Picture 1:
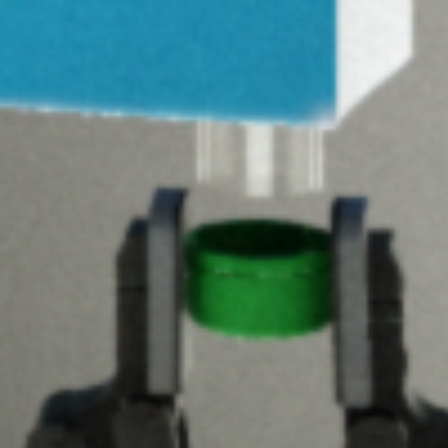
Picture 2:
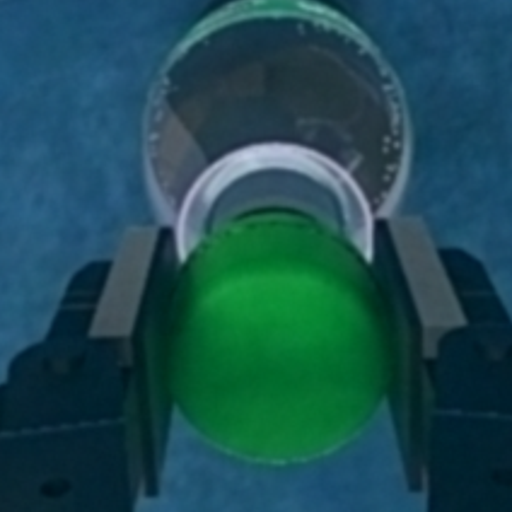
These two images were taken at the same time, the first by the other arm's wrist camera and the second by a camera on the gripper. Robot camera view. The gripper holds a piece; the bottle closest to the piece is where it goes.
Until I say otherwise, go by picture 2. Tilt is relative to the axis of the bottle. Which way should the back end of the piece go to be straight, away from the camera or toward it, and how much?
Toward the camera, 4.0 degrees.

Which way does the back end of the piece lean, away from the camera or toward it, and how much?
Away from the camera, 4.0 degrees.

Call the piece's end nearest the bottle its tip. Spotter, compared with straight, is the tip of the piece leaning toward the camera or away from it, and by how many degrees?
Toward the camera, 4.0°

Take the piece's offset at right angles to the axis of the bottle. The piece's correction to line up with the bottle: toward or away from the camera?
Toward

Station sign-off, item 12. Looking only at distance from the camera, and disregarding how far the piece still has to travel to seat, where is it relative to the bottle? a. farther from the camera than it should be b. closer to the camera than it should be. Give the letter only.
a

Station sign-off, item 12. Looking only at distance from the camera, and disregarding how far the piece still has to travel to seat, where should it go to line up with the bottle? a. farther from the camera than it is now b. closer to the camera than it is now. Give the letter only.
b
